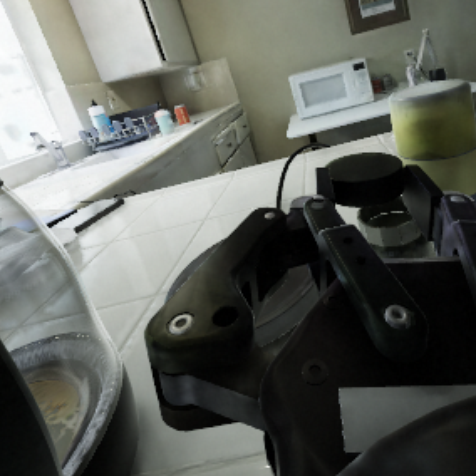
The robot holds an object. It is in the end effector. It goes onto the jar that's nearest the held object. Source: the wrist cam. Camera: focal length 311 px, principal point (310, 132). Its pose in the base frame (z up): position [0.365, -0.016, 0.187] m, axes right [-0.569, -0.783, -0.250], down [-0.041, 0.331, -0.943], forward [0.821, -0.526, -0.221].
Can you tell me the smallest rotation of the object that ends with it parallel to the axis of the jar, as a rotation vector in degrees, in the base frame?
[-3, 4, 0]

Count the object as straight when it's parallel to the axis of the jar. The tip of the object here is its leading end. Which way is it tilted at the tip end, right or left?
left

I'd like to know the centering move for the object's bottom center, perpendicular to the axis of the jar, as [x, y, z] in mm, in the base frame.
[-1.4, -13.4, 0.0]

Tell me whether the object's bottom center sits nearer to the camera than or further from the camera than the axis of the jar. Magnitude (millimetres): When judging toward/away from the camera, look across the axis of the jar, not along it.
nearer, 7.9 mm

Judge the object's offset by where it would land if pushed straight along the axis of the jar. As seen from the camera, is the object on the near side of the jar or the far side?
near

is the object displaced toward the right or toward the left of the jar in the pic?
toward the left

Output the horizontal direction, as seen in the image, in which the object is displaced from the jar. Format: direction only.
left
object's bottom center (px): (364, 189)
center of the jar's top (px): (388, 210)
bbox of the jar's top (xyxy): [356, 195, 421, 228]
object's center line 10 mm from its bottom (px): (362, 172)
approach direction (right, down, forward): [0.25, 0.94, 0.22]
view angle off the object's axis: 65°
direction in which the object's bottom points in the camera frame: [0.17, 0.96, 0.24]
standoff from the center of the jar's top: 20.1 mm
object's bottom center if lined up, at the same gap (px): (382, 179)
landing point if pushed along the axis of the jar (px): (371, 220)
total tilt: 5°
